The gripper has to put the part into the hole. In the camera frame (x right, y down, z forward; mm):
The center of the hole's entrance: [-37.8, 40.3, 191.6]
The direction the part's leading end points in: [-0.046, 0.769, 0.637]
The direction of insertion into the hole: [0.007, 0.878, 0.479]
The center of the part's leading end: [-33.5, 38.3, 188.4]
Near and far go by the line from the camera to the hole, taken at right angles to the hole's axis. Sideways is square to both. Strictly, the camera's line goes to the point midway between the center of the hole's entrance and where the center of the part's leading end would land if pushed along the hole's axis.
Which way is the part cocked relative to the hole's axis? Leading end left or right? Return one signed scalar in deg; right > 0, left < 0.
-0.3

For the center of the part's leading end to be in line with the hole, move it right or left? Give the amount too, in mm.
Left, 3.7 mm

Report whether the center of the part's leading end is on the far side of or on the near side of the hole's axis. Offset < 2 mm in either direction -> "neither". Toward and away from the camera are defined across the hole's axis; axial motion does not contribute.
Near side

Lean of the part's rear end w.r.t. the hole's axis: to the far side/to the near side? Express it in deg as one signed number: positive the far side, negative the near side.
-11.4
